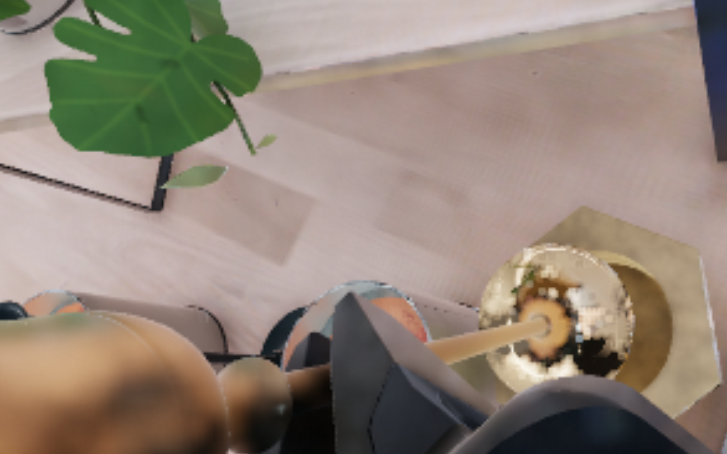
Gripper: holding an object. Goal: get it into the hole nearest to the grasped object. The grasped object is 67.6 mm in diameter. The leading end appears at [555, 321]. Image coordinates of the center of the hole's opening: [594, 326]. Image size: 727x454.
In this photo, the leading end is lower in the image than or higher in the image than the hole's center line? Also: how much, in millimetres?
Higher, 1.0 mm
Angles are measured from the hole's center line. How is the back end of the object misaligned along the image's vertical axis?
Tilted down
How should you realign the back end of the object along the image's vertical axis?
Tilt it up
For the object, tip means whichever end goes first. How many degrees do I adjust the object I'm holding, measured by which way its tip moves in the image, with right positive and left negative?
5°
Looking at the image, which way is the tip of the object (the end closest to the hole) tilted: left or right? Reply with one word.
left
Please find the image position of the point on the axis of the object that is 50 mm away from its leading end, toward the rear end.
[529, 328]
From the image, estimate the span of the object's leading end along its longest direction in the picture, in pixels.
159 px
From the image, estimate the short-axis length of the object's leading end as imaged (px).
152 px
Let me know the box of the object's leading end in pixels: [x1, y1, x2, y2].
[480, 244, 633, 402]
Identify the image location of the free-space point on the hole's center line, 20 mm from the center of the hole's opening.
[584, 322]
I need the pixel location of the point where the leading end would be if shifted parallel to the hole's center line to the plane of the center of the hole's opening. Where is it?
[564, 324]
